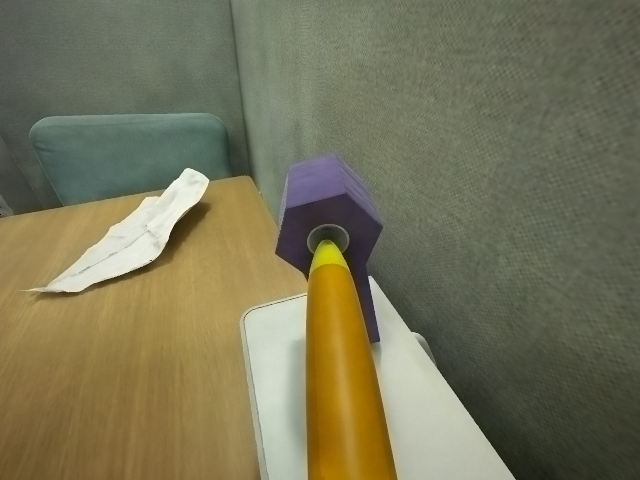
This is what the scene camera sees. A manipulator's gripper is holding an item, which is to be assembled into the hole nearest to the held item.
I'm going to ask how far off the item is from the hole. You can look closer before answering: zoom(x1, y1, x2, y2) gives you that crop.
zoom(240, 180, 420, 360)
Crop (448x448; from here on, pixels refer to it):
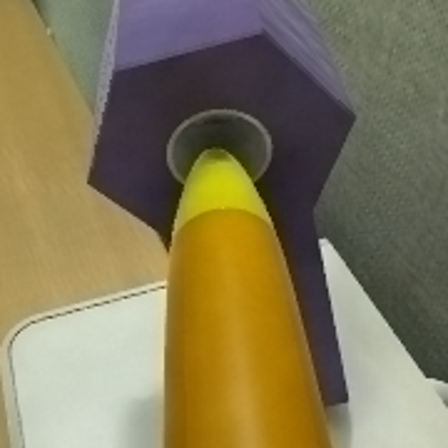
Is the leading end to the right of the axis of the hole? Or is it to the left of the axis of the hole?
left
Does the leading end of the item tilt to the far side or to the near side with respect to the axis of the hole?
far side
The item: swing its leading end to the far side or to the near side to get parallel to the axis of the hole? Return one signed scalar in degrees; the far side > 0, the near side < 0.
-4
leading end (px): (214, 162)
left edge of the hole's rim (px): (172, 159)
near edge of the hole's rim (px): (214, 114)
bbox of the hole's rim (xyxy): [172, 113, 267, 190]
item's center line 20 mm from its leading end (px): (229, 277)
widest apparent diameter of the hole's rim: 95 px
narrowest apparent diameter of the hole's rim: 76 px
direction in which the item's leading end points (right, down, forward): [-0.05, -0.53, 0.85]
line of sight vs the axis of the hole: 37°
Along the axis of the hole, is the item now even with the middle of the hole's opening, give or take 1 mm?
yes
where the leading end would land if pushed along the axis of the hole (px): (214, 157)
